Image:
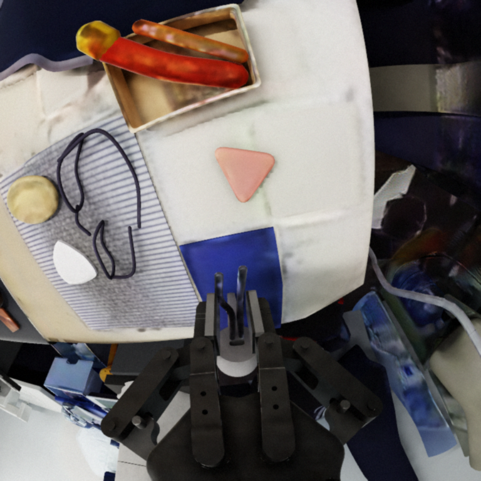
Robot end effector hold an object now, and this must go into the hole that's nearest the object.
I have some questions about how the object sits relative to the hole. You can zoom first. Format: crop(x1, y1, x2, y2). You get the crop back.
crop(180, 300, 280, 400)
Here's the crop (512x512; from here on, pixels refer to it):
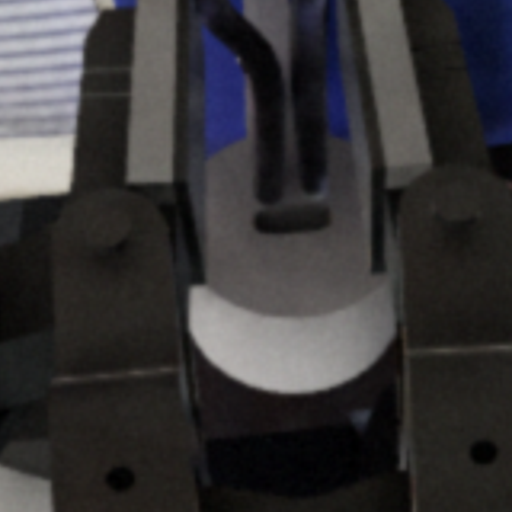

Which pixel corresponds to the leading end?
(292, 197)

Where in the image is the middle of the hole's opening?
(292, 219)

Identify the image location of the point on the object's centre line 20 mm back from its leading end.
(291, 120)

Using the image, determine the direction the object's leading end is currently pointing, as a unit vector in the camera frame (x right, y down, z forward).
[0.00, 0.85, 0.53]

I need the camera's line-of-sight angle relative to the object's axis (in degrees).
35

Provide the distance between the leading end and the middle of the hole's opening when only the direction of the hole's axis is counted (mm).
1.8

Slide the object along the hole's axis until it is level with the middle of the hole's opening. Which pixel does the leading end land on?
(292, 203)

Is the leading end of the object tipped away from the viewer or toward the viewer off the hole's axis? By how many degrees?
0 deg

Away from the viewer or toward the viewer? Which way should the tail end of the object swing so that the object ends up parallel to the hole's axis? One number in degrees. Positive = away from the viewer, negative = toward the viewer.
0

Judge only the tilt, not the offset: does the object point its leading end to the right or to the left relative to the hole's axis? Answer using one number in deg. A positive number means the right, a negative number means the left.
0

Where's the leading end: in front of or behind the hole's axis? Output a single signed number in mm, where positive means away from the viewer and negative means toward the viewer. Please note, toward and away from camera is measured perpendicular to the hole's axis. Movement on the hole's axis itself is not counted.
3.1

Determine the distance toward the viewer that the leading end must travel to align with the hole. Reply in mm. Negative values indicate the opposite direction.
3.1
